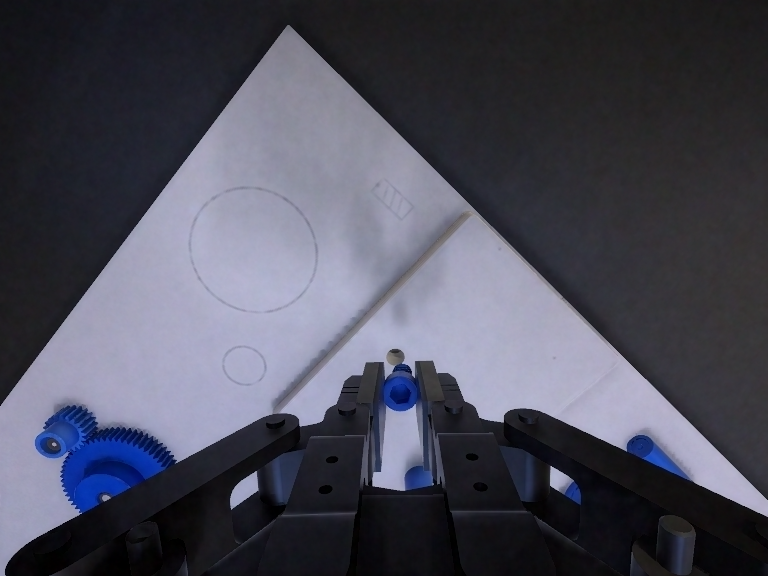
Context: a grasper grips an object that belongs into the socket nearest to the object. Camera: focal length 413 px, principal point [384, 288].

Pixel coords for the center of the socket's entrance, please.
[395, 357]
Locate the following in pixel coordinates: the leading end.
[402, 372]
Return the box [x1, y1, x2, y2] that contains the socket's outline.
[386, 348, 404, 365]
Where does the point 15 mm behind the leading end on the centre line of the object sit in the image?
[401, 383]
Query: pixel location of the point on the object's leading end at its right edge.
[412, 372]
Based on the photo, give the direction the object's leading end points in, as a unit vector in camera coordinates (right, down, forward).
[0.07, -0.07, 0.99]
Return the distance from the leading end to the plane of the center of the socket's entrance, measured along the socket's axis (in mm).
27
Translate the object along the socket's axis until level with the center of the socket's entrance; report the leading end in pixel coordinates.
[399, 345]
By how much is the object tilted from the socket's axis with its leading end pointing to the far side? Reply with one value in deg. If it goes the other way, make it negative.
13
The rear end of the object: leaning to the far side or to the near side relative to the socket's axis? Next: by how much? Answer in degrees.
13° to the near side
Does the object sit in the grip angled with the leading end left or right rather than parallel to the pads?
Right
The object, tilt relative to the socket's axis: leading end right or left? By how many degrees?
3° right
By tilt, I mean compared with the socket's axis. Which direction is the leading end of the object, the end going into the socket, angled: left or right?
right
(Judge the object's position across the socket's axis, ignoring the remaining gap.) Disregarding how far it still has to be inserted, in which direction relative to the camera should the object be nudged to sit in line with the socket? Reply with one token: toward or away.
away
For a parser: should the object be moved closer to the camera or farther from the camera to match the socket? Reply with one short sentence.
It should be moved farther from the camera.
